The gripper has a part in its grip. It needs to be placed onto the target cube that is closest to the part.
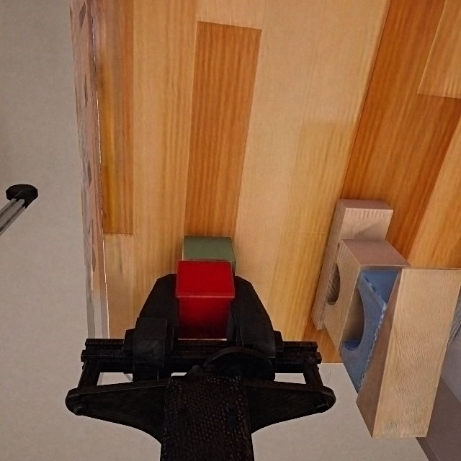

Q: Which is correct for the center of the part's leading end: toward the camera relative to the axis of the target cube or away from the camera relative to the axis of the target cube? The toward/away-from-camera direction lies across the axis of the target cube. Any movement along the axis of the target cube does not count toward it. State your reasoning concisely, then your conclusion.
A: Leading end at (203, 282), target cube at (208, 283)
Gap along the axis ≈ 1.9 mm
Pushed straight on, it lands at (202, 280)
Its miss has a component of 3.6 px toward the camera
Scale that way ≈ 1.48 px/mm
Offset = 3.6 / 1.48 = 2.4 mm
Final answer: Toward
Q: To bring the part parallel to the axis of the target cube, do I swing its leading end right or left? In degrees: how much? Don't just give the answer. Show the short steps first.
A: Leading end at (203, 282)
20 mm back along its center line: (203, 306)
If it were straight, that would be at (204, 304)
The difference has a component of 1.1 px left
At about 1.98 px/mm, that's 1.1 / 1.98 = 0.6 mm
Its rear end leans asin(0.6 / 20) = 2° that way, so its leading end points right
Final answer: Left, 2°
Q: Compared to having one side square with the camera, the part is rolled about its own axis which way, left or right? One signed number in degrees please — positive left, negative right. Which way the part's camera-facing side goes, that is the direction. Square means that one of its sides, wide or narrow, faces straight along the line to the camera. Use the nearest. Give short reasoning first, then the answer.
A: Across its leading end, its midline runs from (177, 281) to (228, 282)
Square to the camera, that would run from (177, 283) to (228, 280)
So it's rolled about 4° right
Final answer: -4
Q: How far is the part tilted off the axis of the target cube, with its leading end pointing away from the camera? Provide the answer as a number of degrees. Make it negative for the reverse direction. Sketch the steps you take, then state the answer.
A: If it were straight, the part would be seen about 35° from end-on
It's seen about 38° from end-on
Its rear end leans 38 - 35 = 3° away from the camera, so its leading end points toward the camera
Final answer: -3
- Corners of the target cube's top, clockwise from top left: (182, 259), (237, 260), (231, 305), (180, 304)
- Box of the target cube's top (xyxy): [180, 259, 237, 305]
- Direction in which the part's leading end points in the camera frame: [-0.08, -0.51, 0.86]
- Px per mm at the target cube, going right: 1.8
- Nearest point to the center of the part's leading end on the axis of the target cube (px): (208, 285)
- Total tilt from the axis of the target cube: 4°
